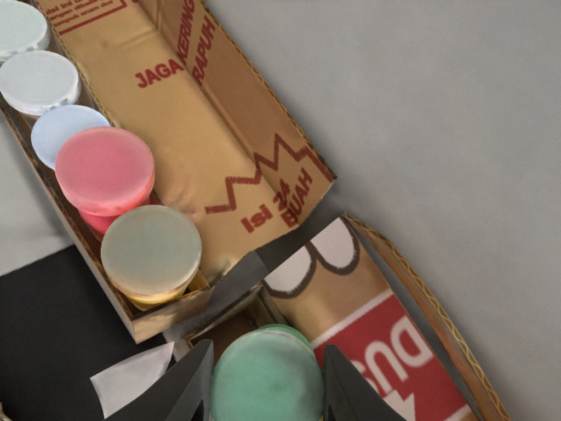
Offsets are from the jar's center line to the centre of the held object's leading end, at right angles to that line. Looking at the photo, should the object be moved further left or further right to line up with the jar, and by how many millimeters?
Further right, 4.7 mm

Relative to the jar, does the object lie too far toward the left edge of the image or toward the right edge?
It lies too far toward the left edge.

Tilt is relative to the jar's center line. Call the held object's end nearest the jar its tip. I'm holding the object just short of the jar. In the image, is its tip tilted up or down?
Up

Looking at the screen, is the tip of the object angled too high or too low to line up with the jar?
Too high

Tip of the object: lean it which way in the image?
Left

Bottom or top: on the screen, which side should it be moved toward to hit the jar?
top
